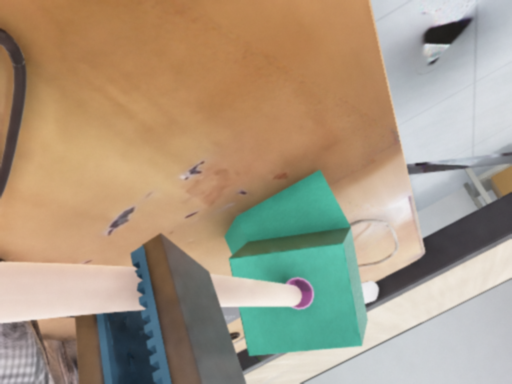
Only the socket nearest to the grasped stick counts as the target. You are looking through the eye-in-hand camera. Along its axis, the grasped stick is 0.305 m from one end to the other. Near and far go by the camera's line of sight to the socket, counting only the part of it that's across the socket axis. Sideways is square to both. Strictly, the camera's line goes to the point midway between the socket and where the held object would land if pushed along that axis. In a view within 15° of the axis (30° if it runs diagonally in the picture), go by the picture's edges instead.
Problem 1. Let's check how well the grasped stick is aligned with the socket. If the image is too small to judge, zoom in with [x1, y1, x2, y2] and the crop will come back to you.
[240, 250, 340, 350]
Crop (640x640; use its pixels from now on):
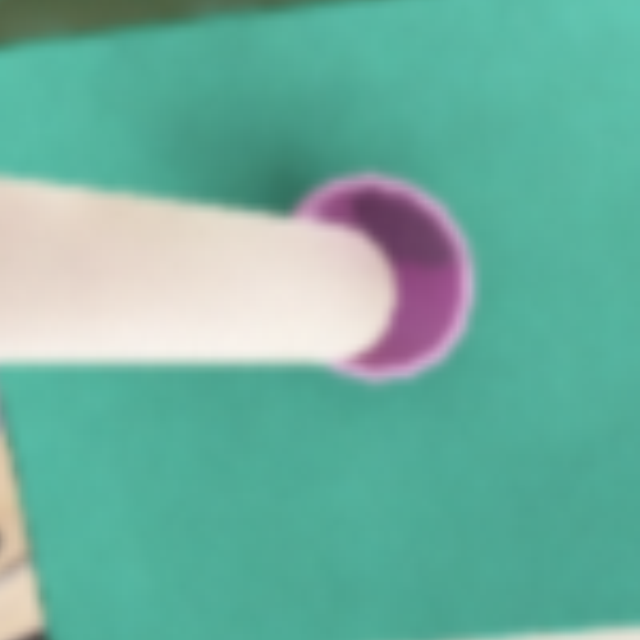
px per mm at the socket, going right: 12.5
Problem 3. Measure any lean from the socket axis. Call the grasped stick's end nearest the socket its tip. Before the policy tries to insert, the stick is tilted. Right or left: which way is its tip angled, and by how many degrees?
Right, 11 degrees
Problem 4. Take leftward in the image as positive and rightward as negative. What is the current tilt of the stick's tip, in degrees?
-11°
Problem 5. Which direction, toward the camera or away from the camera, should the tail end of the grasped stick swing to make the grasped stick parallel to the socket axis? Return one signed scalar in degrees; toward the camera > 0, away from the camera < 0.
-14
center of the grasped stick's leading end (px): [329, 292]
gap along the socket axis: 3.8 mm
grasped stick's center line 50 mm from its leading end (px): [152, 300]
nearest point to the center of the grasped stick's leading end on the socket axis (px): [364, 293]
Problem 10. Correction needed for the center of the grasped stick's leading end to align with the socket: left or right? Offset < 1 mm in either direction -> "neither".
right
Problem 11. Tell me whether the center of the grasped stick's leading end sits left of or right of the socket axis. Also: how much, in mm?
left, 2.3 mm
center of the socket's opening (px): [373, 278]
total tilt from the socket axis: 18 deg
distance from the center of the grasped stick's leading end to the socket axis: 2.8 mm
